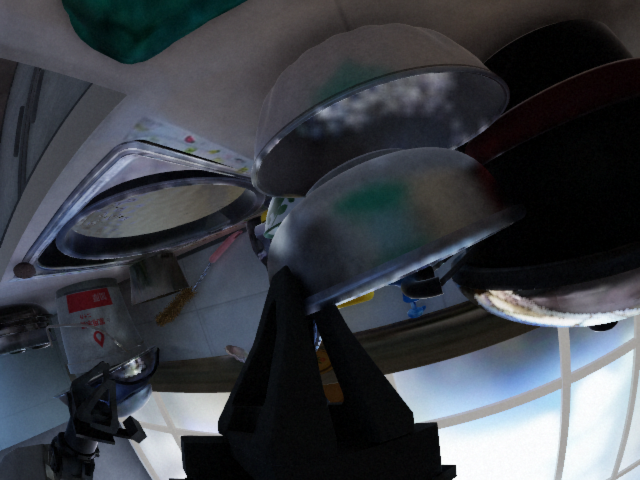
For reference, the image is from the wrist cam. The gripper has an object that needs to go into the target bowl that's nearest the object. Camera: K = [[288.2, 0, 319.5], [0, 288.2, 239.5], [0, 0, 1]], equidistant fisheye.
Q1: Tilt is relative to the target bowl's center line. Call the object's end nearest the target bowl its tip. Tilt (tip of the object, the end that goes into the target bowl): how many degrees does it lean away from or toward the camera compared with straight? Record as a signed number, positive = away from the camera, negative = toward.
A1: 9°
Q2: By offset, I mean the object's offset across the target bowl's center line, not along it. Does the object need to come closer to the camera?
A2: No.
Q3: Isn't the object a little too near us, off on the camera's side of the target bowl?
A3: Yes
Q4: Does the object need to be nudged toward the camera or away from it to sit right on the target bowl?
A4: Away from it
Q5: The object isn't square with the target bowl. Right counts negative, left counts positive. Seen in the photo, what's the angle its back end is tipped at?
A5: -7°
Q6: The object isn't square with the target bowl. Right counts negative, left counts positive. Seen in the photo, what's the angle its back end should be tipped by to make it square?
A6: 7°
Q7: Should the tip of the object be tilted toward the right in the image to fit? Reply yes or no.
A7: yes
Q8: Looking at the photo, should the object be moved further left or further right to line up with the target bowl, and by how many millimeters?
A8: Further right, 24.2 mm
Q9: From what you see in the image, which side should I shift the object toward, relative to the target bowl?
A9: The right
